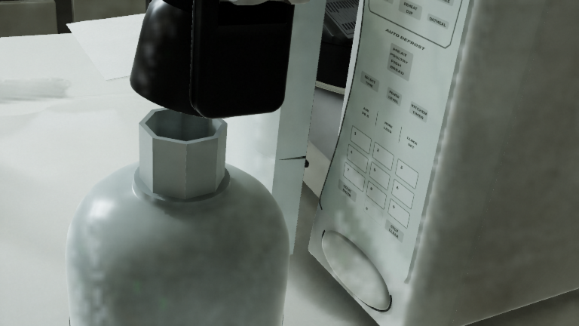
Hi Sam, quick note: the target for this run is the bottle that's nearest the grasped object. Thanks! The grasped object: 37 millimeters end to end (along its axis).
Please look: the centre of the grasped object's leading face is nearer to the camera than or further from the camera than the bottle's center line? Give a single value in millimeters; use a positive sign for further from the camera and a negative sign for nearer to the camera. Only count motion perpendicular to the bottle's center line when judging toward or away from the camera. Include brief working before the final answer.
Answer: Bottom at (184, 98), bottle at (183, 123)
Gap along the axis ≈ 8.7 mm
Pushed straight on, it lands at (183, 129)
Its miss has a component of 6.1 px nearer to the camera
Scale that way ≈ 1.77 px/mm
Offset = 6.1 / 1.77 = 3.4 mm
Answer: -3.4
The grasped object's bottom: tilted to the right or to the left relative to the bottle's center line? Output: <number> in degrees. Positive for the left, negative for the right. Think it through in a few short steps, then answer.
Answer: Bottom at (184, 98)
10 mm back along its center line: (194, 59)
If it were straight, that would be at (185, 59)
The difference has a component of 9.6 px to the right
At about 4.21 px/mm, that's 9.6 / 4.21 = 2.3 mm
Its rear end leans asin(2.3 / 10) = 13° that way, so its bottom points to the left
Answer: +13
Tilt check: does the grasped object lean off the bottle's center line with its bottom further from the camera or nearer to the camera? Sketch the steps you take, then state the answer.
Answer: If it were straight, the grasped object would be seen about 66° from end-on
It's seen about 74° from end-on
Its rear end leans 74 - 66 = 8° further from the camera, so its bottom points nearer to the camera
Answer: Nearer
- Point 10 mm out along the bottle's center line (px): (184, 87)
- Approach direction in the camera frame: [-0.10, 0.87, 0.49]
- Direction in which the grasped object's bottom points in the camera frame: [-0.31, 0.89, 0.33]
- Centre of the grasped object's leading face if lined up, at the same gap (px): (184, 92)
